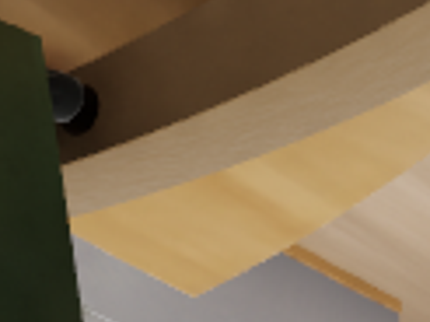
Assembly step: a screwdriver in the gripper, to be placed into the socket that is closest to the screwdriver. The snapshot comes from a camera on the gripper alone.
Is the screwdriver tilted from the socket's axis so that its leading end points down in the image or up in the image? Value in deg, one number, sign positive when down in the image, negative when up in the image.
-5.2
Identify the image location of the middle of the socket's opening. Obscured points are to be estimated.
[79, 110]
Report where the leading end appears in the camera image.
[69, 98]
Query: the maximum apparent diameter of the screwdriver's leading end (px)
45
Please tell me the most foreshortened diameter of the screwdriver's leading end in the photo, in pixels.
33
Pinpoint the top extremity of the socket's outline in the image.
[87, 85]
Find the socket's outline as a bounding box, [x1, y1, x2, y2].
[59, 84, 99, 135]
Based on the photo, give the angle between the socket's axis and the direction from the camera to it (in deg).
44.5
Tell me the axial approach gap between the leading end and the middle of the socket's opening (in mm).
3.3
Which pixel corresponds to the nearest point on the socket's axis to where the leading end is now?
[68, 106]
